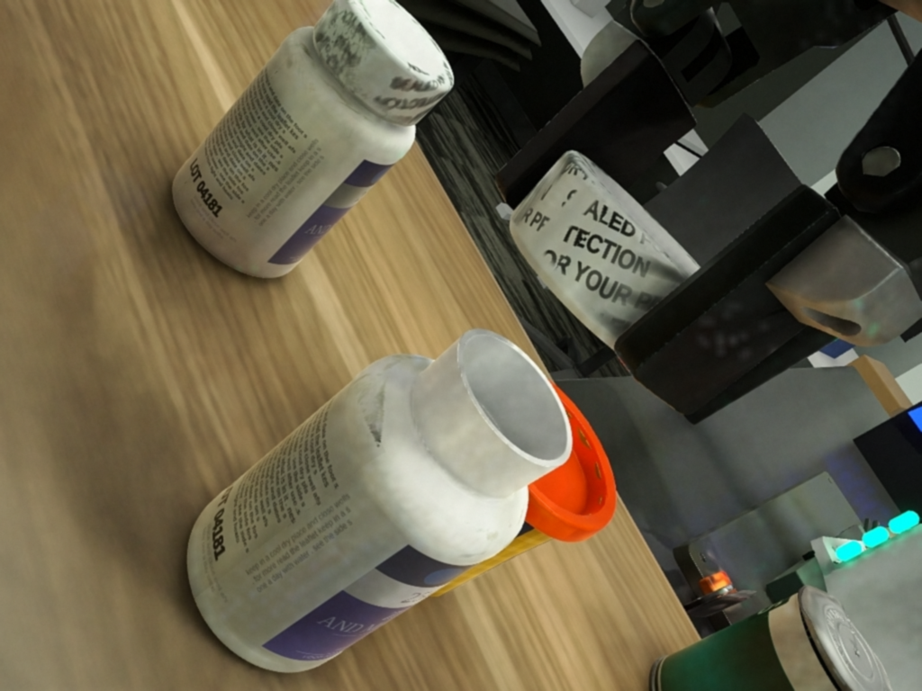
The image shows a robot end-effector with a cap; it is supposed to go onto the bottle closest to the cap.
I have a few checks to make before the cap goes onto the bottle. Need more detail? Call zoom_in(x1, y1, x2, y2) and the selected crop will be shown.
zoom_in(390, 150, 840, 600)
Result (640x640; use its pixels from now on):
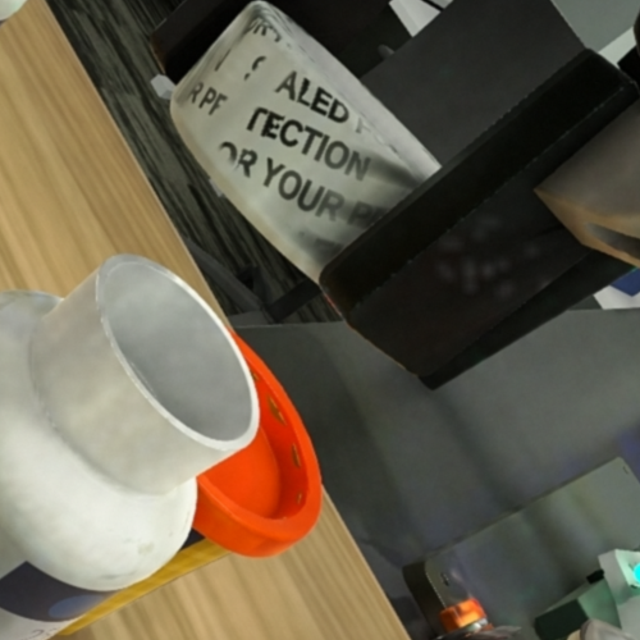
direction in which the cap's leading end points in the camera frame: [-0.67, 0.68, 0.31]
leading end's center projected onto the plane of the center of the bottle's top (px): (148,305)
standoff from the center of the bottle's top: 23 mm
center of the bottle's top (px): (181,348)
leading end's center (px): (274,207)
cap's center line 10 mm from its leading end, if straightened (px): (336,159)
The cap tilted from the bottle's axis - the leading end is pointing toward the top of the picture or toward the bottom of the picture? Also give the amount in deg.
down, 7°
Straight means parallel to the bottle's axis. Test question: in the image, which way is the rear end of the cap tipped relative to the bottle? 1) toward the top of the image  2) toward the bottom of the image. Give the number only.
1
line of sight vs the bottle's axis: 63°
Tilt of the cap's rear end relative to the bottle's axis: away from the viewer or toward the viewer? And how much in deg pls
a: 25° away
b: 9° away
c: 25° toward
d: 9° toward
b
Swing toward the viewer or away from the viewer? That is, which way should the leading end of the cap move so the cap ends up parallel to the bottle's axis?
away
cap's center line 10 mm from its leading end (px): (332,150)
